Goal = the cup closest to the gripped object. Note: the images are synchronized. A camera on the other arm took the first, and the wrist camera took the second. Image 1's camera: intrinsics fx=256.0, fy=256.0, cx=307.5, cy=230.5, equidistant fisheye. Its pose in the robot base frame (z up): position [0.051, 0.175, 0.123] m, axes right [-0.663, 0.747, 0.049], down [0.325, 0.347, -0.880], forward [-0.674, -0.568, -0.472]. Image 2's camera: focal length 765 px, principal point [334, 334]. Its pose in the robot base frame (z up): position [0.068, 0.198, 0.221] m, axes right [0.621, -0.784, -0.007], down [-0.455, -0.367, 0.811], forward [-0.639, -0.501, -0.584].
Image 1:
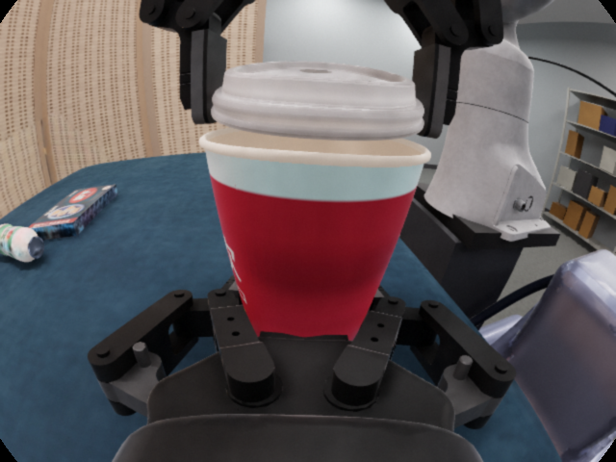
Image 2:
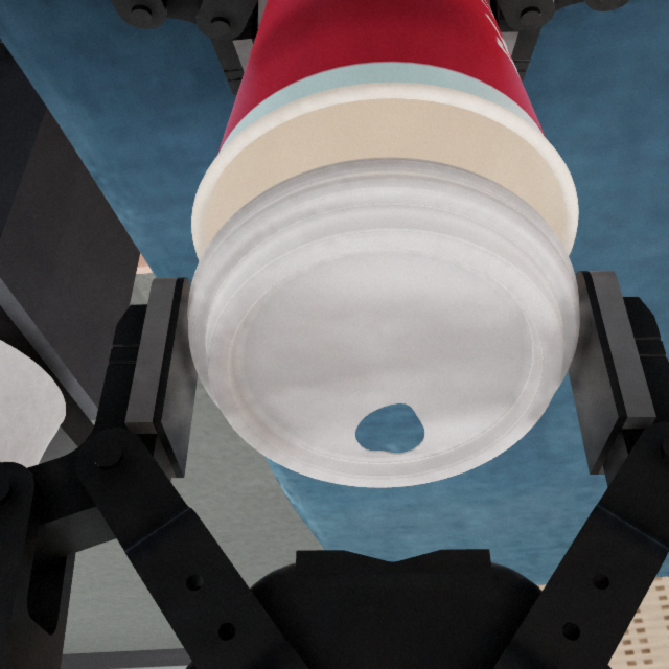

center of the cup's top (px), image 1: [315, 132]
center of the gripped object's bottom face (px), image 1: [318, 103]
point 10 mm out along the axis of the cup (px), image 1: [317, 104]
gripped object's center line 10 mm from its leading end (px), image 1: [319, 79]
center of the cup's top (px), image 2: [383, 249]
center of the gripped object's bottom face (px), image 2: [381, 331]
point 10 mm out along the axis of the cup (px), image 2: [384, 286]
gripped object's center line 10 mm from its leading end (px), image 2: [383, 363]
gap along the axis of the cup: 10.6 mm
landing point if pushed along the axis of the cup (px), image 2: [379, 293]
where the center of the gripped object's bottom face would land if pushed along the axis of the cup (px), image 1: [316, 128]

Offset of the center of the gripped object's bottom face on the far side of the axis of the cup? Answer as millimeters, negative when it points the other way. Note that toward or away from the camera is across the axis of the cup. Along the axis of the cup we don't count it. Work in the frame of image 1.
14.4

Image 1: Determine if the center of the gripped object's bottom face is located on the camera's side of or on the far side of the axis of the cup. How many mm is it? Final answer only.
far side, 14.4 mm

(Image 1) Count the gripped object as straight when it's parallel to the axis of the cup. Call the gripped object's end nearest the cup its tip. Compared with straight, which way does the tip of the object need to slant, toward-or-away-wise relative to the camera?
Toward the camera

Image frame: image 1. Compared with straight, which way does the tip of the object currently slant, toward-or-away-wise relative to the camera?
Away from the camera

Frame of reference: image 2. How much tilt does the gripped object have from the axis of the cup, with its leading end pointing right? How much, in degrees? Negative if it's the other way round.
-1

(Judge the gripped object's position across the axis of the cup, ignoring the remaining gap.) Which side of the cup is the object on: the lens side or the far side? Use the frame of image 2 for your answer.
the far side

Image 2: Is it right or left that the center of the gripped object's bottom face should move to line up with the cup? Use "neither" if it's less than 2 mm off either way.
neither

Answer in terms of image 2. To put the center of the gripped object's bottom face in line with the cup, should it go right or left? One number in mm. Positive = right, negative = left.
1.1
